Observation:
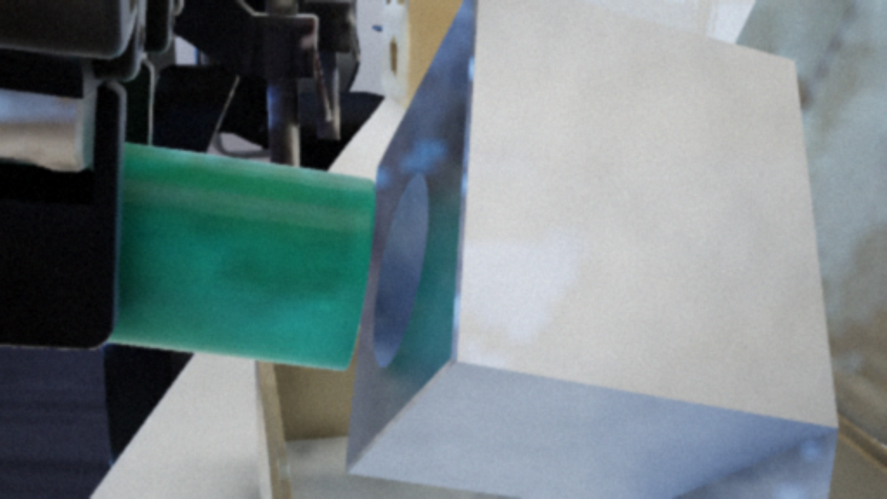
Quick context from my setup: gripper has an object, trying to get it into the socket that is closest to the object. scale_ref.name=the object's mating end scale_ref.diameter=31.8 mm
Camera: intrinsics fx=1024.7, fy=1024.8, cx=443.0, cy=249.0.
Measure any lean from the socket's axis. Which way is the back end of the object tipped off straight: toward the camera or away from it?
The back end is tipped away from the camera.
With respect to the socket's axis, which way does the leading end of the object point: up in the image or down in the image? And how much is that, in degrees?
3.0 deg up
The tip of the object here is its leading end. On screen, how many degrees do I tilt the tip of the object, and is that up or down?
3.0°, down
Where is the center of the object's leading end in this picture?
(360, 274)
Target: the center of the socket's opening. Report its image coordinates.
(399, 269)
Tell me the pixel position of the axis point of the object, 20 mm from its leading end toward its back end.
(237, 257)
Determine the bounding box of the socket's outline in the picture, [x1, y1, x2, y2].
[373, 174, 428, 367]
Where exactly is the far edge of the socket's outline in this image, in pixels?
(380, 266)
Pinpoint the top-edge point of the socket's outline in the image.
(417, 173)
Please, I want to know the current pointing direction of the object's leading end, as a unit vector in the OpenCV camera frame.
[0.98, 0.14, 0.16]
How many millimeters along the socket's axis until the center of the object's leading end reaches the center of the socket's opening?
6.5 mm
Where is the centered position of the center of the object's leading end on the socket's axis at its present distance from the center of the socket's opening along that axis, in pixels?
(361, 262)
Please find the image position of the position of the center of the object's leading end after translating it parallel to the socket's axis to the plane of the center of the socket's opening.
(398, 282)
